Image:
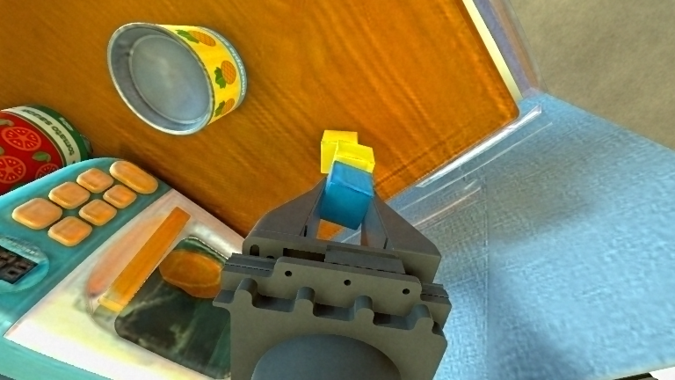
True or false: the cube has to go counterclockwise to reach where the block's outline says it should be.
True.
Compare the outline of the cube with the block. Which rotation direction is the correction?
Counterclockwise
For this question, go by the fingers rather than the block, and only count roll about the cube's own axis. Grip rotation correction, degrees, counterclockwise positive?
+12°
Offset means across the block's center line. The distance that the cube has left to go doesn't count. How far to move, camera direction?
2.9 mm toward the camera.
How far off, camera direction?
2.9 mm too far from the camera.
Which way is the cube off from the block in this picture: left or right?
left
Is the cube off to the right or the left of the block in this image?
The left
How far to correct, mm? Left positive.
-2.4 mm
